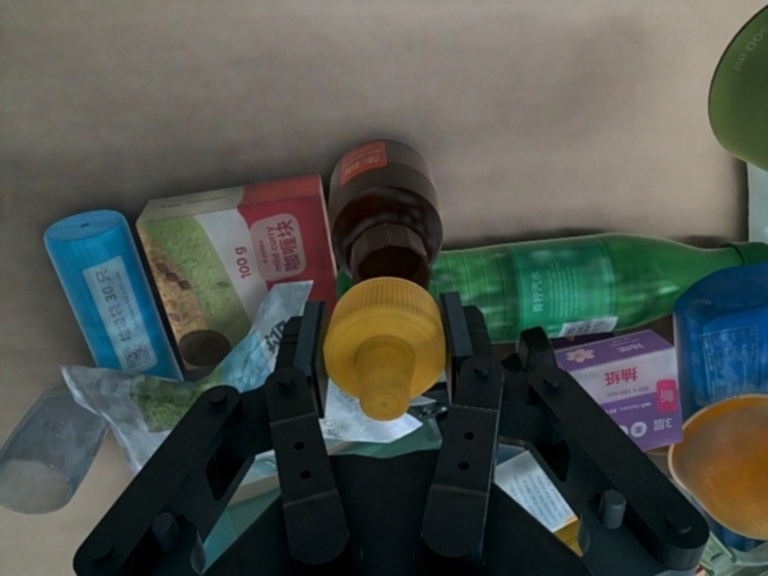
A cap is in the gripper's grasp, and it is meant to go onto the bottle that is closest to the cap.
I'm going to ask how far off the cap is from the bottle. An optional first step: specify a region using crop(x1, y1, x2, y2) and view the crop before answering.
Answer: crop(140, 130, 460, 450)
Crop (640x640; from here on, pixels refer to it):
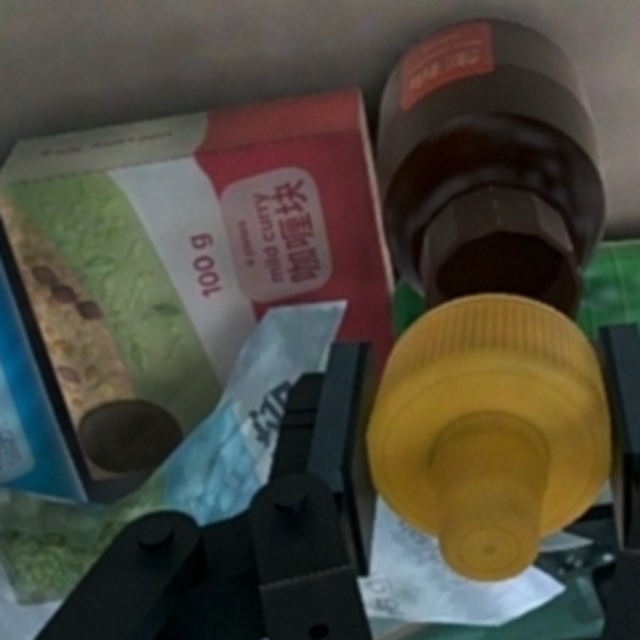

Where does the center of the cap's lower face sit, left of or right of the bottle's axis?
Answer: Left

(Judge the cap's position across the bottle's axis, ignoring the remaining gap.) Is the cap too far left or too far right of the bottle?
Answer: left
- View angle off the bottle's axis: 31.1°
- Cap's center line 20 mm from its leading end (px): [494, 453]
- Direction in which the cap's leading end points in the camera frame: [-0.02, -0.53, 0.85]
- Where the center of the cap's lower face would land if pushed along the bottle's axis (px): [470, 251]

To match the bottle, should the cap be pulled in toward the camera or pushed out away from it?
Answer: Pushed out

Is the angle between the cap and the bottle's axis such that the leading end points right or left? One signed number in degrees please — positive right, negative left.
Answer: 4.5
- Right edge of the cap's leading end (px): [599, 367]
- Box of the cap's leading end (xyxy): [384, 290, 599, 467]
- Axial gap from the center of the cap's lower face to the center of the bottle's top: 49.6 mm
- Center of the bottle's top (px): [504, 295]
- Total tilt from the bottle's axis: 4.5°
